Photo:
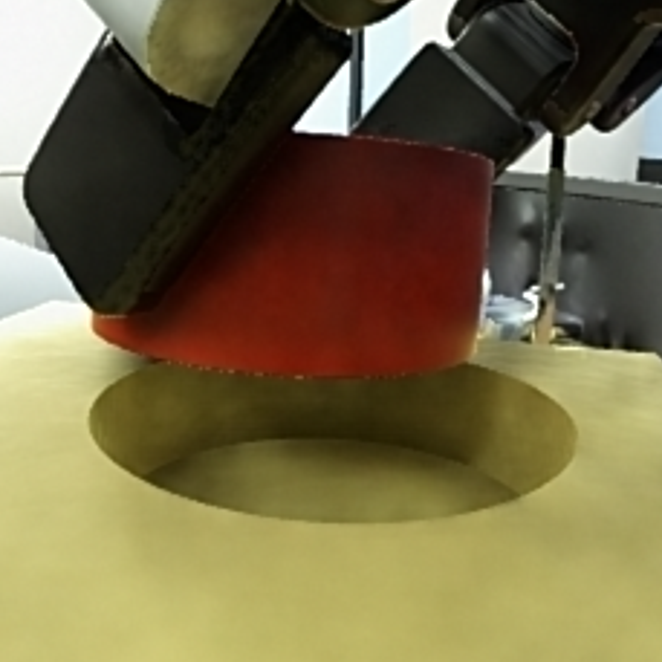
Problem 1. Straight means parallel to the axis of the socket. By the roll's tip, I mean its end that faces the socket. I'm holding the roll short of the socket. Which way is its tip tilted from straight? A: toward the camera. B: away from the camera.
A
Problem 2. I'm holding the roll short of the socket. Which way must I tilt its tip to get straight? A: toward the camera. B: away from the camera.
B
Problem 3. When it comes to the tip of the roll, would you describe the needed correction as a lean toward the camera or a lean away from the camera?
Away
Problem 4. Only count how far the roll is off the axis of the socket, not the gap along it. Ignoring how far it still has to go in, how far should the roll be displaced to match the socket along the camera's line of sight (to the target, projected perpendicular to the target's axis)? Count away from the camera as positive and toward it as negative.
-20.3 mm
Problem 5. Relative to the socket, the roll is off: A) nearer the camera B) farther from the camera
B
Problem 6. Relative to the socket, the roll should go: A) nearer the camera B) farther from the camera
A
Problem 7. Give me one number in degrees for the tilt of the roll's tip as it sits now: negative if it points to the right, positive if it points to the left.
+2°
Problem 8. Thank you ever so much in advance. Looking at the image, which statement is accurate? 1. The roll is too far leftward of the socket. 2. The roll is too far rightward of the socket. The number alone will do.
1
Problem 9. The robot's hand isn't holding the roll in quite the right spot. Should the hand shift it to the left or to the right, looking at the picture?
It should shift it to the right.
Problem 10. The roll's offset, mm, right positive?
-6.4 mm
